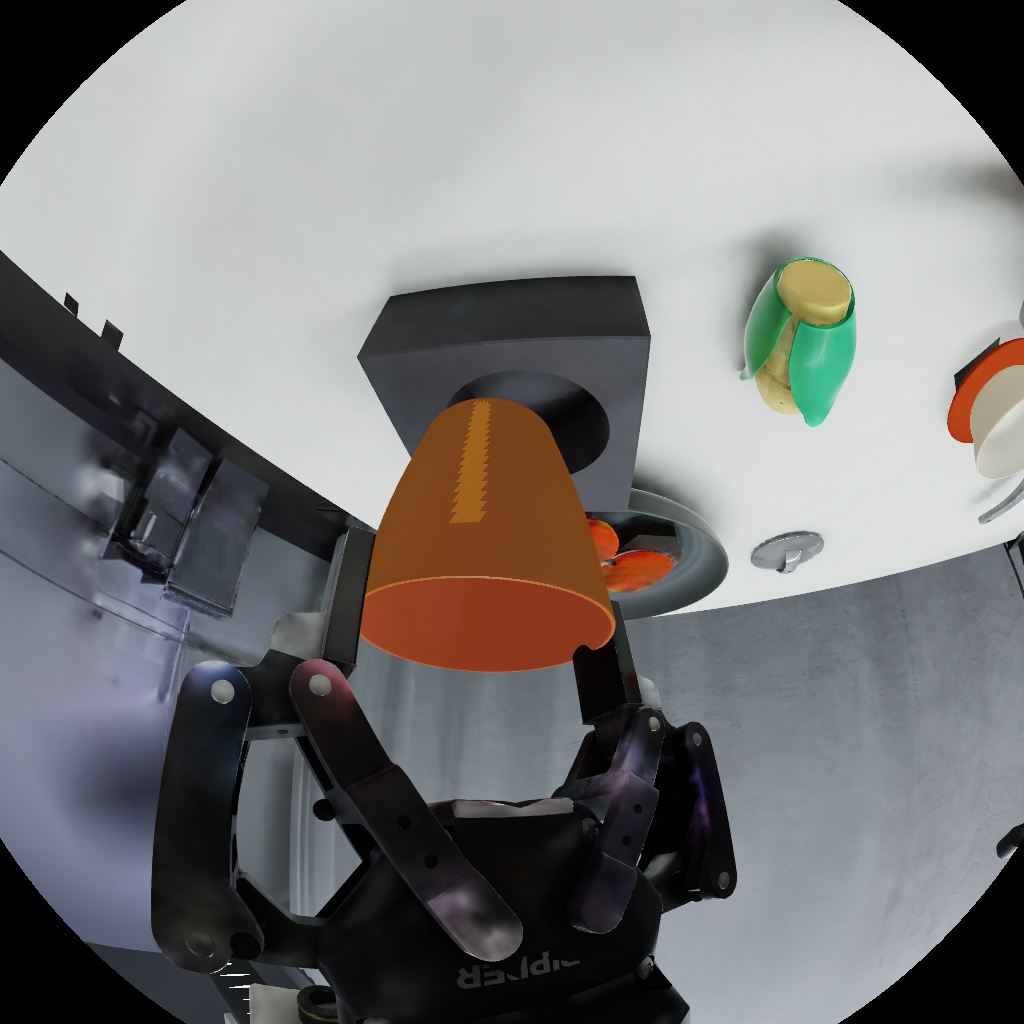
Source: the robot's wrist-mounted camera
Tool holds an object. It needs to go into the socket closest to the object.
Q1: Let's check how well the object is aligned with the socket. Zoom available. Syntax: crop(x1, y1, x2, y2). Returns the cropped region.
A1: crop(330, 390, 730, 790)
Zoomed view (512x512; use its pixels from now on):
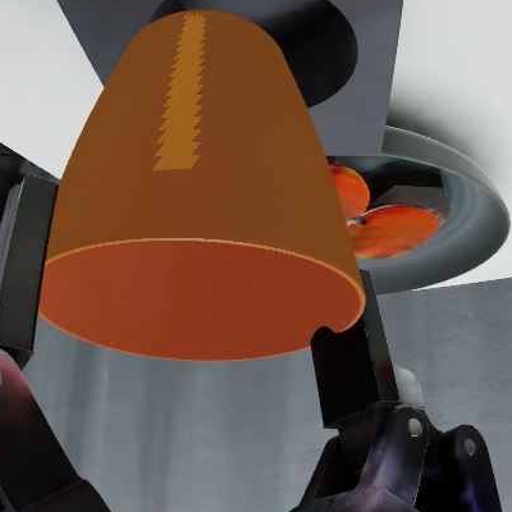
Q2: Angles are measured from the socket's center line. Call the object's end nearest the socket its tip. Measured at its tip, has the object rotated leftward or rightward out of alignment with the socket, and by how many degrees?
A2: Leftward, 5°
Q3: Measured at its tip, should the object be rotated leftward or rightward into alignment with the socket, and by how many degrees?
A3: Rightward, 5°
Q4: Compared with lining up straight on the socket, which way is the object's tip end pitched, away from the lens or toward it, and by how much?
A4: Away from the lens, 8°
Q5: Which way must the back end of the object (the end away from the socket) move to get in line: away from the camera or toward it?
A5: Away from the camera
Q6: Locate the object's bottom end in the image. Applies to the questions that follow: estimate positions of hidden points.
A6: (204, 72)
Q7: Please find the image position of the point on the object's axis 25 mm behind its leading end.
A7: (201, 134)
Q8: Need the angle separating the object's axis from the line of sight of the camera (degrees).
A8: 44
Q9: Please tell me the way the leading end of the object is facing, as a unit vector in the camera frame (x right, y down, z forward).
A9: [0.00, -0.80, 0.60]
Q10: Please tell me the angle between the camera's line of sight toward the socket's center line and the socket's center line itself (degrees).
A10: 50
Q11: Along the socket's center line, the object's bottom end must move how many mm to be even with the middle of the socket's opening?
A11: 9 mm
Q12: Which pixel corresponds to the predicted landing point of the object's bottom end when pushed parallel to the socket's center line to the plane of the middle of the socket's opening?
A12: (207, 50)
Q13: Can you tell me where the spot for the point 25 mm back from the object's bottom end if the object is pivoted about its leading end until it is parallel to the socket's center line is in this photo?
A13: (193, 140)
